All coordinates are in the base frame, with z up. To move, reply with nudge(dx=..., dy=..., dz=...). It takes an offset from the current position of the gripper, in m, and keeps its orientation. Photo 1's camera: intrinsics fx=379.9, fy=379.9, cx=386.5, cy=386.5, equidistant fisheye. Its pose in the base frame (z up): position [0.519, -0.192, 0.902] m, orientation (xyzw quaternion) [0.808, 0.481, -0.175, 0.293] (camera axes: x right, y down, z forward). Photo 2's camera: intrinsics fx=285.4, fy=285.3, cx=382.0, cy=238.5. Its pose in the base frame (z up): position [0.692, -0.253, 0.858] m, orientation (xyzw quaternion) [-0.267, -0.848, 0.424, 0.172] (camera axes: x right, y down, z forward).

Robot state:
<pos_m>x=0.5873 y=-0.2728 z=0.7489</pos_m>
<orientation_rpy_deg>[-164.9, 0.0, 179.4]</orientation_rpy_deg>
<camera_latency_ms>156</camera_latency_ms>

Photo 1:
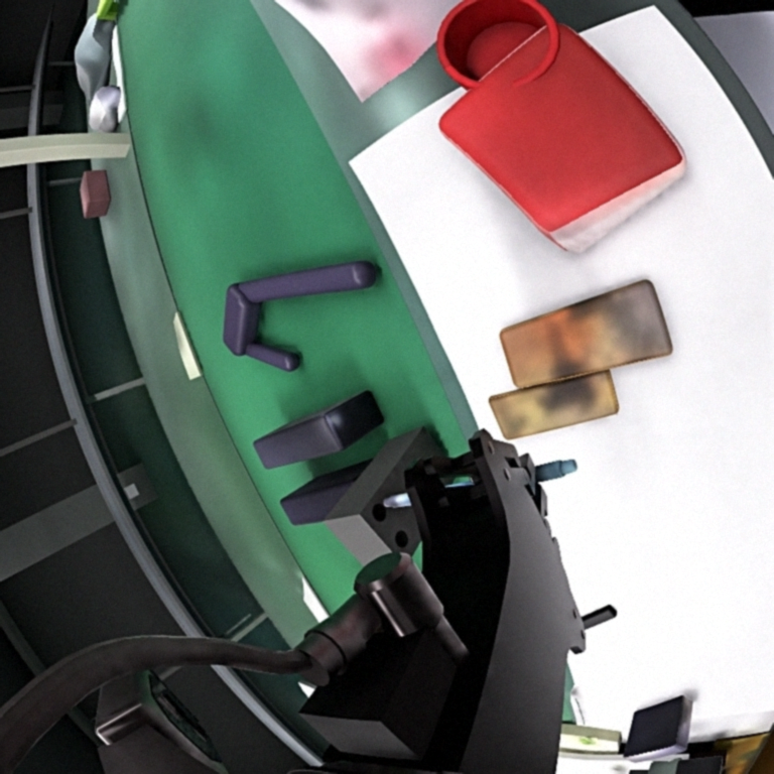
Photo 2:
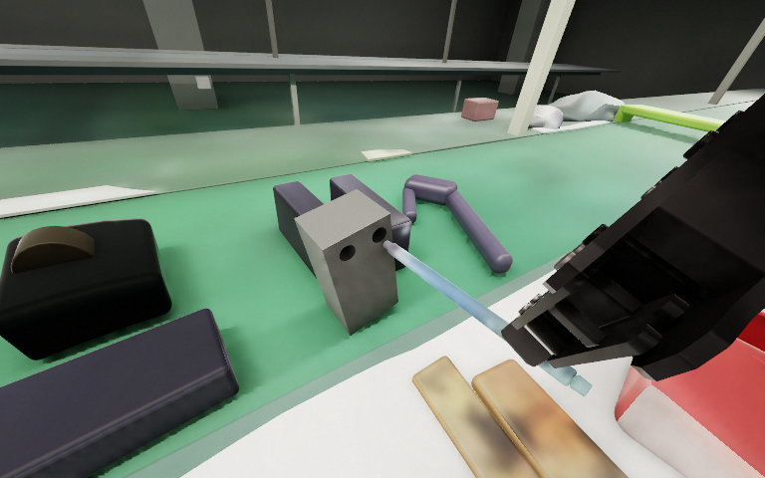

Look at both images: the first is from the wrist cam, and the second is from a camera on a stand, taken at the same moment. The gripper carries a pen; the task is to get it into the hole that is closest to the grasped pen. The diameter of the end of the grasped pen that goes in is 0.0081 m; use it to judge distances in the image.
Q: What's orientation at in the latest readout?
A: [-164.9, 0.0, 179.4]
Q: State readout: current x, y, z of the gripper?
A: x=0.5873 y=-0.2728 z=0.7489
